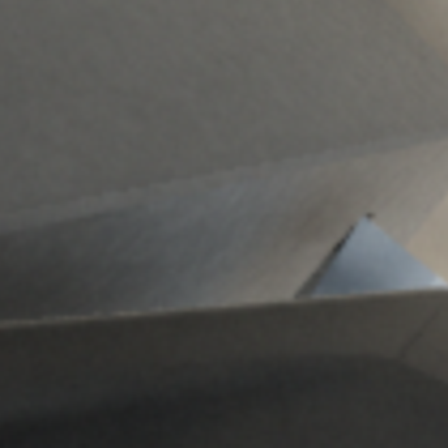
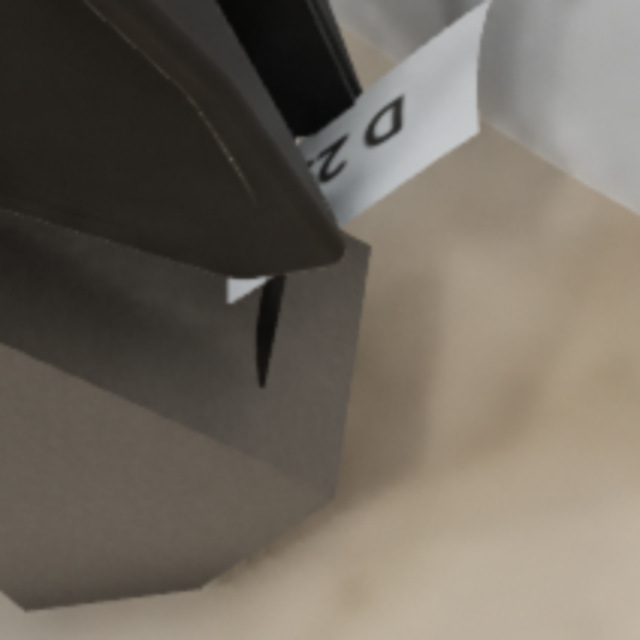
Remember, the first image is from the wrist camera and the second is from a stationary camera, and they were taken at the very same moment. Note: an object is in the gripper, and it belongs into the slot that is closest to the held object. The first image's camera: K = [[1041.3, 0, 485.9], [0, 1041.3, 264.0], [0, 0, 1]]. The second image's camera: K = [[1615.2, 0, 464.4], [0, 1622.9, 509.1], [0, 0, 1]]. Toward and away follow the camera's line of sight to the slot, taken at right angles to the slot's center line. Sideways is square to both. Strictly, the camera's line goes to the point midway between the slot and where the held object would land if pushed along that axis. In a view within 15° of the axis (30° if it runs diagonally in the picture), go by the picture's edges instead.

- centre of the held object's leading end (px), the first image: (279, 327)
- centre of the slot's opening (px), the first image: (286, 316)
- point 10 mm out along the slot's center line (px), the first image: (387, 429)
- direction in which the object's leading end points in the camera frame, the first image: [-0.73, -0.67, 0.08]
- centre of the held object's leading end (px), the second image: (231, 237)
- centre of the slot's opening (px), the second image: (268, 311)
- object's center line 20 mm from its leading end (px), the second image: (355, 148)
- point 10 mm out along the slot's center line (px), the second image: (319, 268)
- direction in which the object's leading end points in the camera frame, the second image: [-0.70, 0.33, 0.64]
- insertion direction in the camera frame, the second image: [-0.61, 0.36, 0.71]
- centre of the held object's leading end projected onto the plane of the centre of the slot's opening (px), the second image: (219, 249)
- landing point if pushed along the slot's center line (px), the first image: (251, 295)
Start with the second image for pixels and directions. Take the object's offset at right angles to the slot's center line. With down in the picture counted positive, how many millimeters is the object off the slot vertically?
-8 mm
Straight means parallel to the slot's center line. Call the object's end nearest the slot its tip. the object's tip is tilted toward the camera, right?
yes
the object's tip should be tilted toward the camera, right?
no
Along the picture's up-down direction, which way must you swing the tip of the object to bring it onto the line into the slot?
Downward
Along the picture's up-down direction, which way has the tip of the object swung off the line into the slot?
Upward
